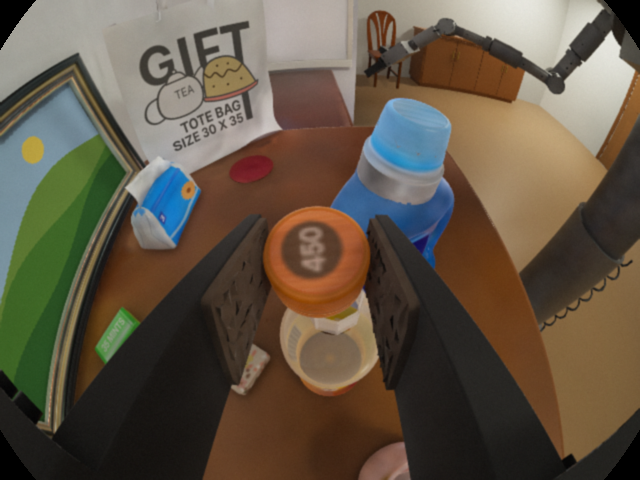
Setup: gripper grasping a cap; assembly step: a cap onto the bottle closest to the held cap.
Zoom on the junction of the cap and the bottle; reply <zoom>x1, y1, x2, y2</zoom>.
<zoom>250, 180, 400, 330</zoom>
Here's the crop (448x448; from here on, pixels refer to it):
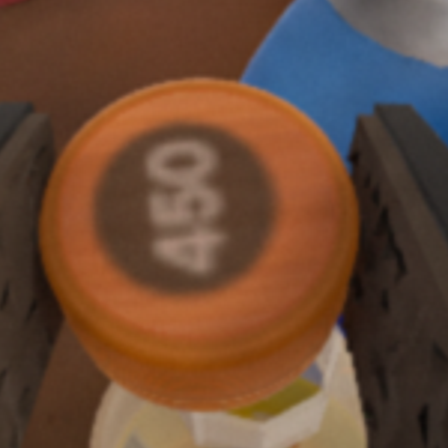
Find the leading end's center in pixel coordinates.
[204, 277]
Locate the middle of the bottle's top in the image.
[252, 345]
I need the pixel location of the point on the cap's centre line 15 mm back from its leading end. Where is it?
[198, 221]
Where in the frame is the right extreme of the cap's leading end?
[342, 275]
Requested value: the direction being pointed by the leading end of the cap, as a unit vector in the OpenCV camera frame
[0.03, 0.48, 0.88]
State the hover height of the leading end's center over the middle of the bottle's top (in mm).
24 mm
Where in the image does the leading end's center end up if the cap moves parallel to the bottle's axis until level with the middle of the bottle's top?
[209, 359]
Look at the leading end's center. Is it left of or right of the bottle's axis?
Left
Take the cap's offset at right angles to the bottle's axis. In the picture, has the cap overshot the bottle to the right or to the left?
It has overshot to the left.
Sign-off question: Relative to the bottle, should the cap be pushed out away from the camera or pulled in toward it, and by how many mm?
Out away from the camera, 2 mm
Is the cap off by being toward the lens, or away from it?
Toward the lens, 2 mm.
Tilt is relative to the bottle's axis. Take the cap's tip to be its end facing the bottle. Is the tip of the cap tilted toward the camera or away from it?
away
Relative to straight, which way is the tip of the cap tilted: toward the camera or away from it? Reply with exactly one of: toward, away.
away
